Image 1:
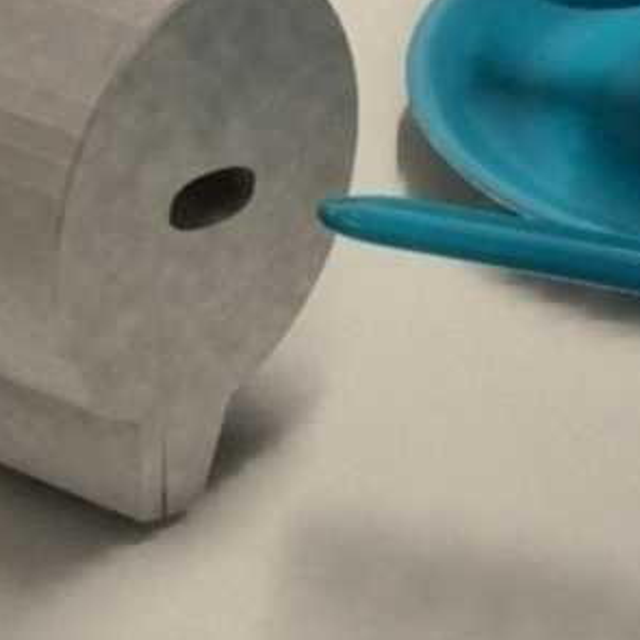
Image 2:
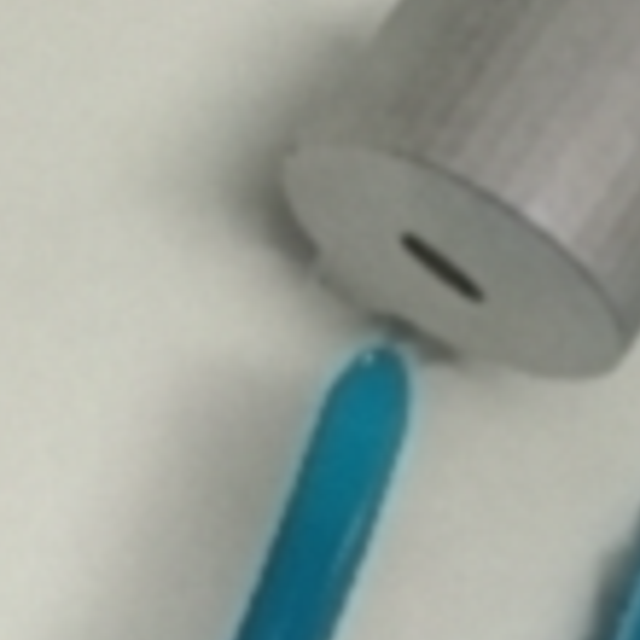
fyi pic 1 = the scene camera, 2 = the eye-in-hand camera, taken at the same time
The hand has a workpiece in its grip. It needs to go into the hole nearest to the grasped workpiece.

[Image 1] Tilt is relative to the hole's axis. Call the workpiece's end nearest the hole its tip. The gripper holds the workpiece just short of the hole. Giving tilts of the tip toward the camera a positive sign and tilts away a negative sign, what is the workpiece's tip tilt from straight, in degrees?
+9°
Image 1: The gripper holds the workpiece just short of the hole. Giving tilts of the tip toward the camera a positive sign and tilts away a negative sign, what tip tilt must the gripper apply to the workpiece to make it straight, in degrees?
-9°
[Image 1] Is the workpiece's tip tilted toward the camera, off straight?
Yes.
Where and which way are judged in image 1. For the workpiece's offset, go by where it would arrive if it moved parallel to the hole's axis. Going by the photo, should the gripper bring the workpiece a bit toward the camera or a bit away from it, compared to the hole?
A bit away from the camera, 2.3 mm.
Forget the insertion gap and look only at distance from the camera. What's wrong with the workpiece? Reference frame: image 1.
Too close to the camera.
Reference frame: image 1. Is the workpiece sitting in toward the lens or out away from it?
in
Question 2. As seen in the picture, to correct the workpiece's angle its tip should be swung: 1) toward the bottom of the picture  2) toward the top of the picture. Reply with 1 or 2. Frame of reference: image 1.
2
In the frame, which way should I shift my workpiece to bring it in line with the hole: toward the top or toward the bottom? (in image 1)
bottom
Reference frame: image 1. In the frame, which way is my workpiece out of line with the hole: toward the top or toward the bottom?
top
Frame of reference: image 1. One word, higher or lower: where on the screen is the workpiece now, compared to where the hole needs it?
higher
